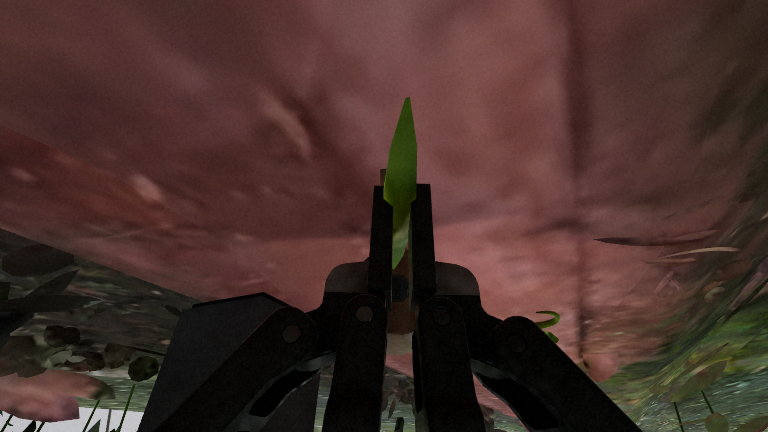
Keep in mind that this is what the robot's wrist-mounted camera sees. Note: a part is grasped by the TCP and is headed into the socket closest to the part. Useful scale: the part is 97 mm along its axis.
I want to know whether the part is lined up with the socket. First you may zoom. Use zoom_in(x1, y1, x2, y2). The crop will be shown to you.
zoom_in(340, 200, 450, 310)
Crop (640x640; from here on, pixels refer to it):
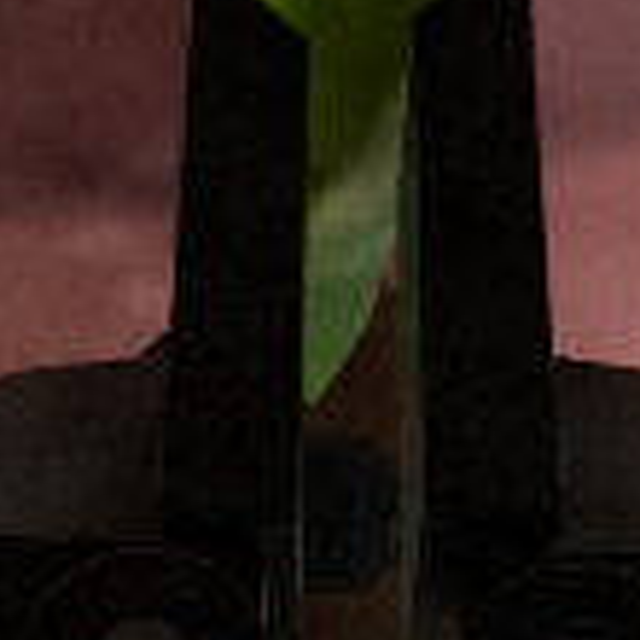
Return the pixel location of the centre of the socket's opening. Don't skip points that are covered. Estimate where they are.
[327, 510]
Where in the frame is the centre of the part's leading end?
[311, 398]
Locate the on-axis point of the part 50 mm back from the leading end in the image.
[337, 59]
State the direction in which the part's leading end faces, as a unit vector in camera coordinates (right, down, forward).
[-0.01, 0.54, 0.84]
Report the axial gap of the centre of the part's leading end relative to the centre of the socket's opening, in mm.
3.9 mm
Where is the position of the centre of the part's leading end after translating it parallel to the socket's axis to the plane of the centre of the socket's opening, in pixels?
[311, 418]
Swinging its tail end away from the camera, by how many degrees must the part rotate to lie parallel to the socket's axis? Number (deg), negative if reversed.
2
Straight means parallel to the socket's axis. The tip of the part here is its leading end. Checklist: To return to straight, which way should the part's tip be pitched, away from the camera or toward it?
The tip should be pitched 2° toward the camera.
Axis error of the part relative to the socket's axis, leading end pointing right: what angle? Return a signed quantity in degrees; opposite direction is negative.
-1
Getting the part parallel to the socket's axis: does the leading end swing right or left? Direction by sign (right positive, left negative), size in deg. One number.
1
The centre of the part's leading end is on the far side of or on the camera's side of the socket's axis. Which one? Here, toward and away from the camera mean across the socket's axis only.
Far side
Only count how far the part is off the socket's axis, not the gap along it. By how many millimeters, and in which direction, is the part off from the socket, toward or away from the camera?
8.1 mm away from the camera
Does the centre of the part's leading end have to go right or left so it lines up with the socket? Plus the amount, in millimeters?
Right, 1.7 mm
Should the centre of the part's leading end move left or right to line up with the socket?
Right
